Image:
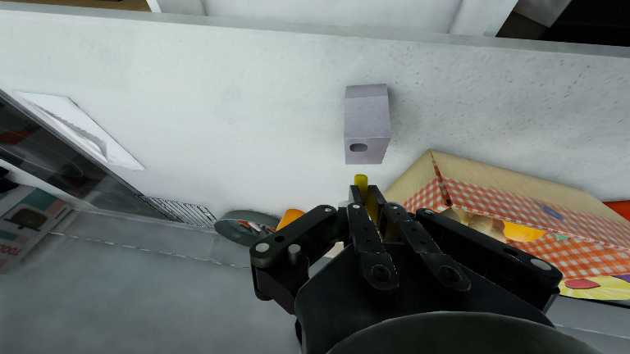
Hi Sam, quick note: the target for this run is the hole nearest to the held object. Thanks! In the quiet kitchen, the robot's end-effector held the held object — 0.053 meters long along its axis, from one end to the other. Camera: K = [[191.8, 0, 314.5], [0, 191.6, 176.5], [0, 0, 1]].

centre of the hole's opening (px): (358, 147)
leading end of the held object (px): (360, 175)
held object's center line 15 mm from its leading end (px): (360, 191)
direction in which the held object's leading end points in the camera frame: [0.09, -0.93, 0.35]
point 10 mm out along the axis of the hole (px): (358, 157)
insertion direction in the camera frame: [0.07, -0.93, 0.35]
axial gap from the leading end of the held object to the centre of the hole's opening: 25.9 mm
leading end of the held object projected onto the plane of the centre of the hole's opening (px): (360, 150)
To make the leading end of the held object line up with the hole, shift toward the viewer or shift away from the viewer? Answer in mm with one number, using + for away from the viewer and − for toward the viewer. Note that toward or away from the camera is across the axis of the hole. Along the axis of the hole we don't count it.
-5.9
